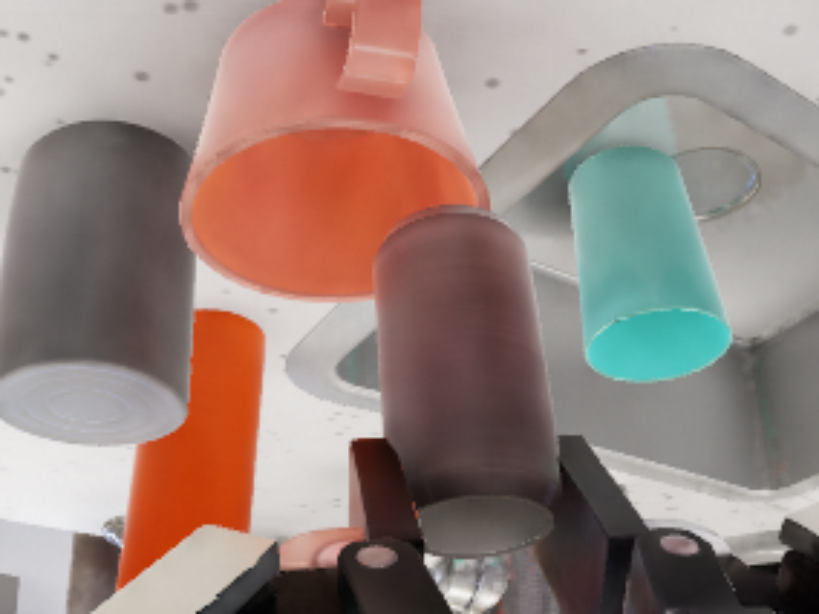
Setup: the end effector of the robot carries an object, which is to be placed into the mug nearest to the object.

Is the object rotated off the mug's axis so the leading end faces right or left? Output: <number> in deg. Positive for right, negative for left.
-1
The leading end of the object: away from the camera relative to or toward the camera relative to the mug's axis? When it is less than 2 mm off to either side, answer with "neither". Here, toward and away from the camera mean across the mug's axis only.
toward
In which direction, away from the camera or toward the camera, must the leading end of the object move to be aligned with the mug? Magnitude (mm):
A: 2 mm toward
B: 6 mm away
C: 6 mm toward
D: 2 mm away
B
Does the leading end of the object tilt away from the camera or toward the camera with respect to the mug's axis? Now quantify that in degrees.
away, 5°
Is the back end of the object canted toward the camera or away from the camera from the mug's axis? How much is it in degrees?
toward, 5°
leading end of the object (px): [448, 248]
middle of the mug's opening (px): [335, 223]
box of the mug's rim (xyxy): [191, 129, 477, 298]
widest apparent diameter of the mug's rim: 286 px
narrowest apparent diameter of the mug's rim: 168 px
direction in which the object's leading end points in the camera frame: [0.03, -0.90, 0.44]
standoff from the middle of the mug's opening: 11 mm
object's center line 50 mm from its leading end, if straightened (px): [468, 516]
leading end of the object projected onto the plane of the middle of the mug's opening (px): [444, 198]
